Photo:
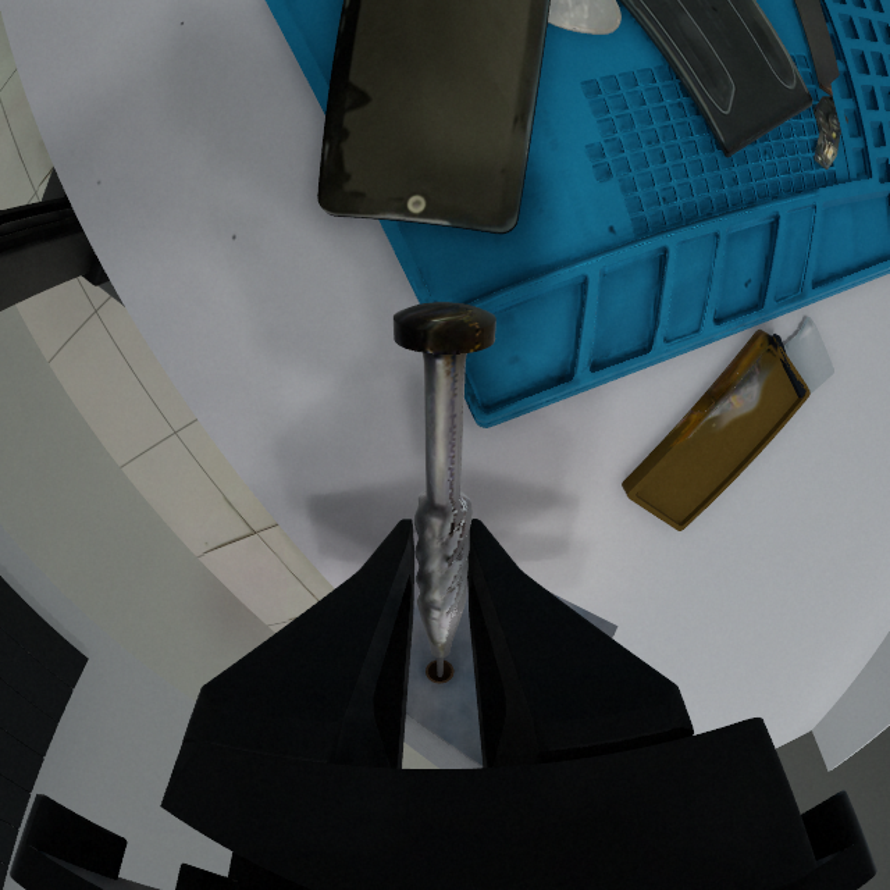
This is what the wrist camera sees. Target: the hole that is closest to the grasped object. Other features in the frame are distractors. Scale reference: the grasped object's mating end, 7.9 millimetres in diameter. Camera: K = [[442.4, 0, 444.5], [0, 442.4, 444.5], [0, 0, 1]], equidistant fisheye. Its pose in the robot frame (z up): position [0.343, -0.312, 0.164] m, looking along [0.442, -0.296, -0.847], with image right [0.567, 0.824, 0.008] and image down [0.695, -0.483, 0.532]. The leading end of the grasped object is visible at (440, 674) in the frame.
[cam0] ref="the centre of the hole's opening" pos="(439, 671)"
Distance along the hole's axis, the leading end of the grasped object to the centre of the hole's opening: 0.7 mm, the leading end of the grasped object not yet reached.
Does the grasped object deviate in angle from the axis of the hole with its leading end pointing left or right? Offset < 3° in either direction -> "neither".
neither

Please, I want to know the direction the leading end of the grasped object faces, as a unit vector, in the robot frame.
[0.82, -0.58, 0.00]

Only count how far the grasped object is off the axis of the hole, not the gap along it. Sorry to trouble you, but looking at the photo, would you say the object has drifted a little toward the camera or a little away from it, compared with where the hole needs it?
toward

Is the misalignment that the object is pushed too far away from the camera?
No

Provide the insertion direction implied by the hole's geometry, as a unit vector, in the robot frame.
[0.82, -0.57, 0.00]

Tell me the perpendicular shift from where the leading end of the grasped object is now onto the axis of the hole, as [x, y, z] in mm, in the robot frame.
[-0.1, -0.1, -1.8]

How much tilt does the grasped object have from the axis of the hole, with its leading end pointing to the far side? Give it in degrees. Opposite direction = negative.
0

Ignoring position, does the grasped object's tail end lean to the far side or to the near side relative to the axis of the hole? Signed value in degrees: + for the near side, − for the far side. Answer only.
0
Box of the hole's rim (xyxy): [428, 661, 451, 681]
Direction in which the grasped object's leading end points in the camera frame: [-0.01, 0.85, 0.53]
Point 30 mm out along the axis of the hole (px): (439, 627)
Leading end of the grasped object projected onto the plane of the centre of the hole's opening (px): (440, 675)
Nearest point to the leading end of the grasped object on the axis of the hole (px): (439, 670)
